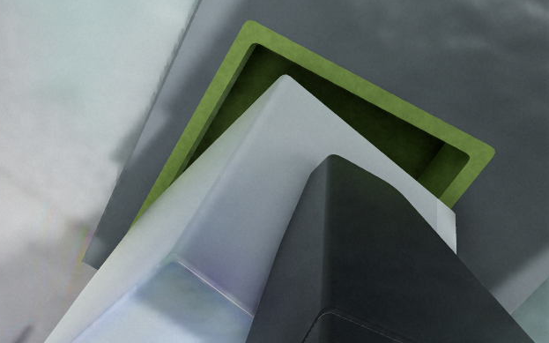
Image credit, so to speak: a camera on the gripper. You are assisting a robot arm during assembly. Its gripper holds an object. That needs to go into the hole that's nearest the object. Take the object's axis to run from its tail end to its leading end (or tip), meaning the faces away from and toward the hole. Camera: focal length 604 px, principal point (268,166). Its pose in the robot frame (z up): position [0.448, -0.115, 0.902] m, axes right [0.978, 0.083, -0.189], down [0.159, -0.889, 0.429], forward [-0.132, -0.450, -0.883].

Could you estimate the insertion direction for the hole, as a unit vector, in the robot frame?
[0.00, 0.00, -1.00]
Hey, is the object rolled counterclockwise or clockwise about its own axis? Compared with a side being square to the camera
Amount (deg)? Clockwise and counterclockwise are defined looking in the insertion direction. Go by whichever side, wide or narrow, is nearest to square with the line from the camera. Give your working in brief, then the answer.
Across its leading end, its midline runs from (204,143) to (366,279)
Square to the camera, that would run from (188,173) to (389,254)
So it's rolled about 22° clockwise
Final answer: clockwise, 22°
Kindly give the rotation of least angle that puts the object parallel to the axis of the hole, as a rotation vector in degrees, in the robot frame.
[-4, 3, 0]
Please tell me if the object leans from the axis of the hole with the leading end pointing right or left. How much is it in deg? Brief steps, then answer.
Leading end at (287,213)
20 mm back along its center line: (254,297)
If it were straight, that would be at (262,290)
The difference has a component of 6.1 px left
At about 7.67 px/mm, that's 6.1 / 7.67 = 0.8 mm
Its tail end leans asin(0.8 / 20) = 2° that way, so its leading end points right
Final answer: right, 2°
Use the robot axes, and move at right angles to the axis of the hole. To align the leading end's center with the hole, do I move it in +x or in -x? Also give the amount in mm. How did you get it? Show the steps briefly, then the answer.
Move right ≈ -0.1 mm, along [0.99, -0.17, 0.00]
Move away from the camera ≈ 0.0 mm, along [-0.17, -0.99, 0.00]
x: -0.1 × 0.99 + 0.0 × -0.17 = -0.1 mm
Final answer: -x, 0.1 mm
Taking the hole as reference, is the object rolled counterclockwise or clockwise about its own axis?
clockwise
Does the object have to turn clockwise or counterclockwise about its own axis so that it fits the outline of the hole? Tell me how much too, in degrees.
counterclockwise, 12°
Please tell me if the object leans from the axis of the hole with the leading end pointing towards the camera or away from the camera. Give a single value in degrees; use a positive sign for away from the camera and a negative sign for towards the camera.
-5
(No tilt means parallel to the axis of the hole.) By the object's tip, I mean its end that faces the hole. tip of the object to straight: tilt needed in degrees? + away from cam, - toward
+5°
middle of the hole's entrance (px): (291,199)
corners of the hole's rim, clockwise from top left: (246,28), (471,157), (328,337), (142,235)
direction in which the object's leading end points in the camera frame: [0.25, -0.49, 0.84]
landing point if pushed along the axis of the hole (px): (292,199)
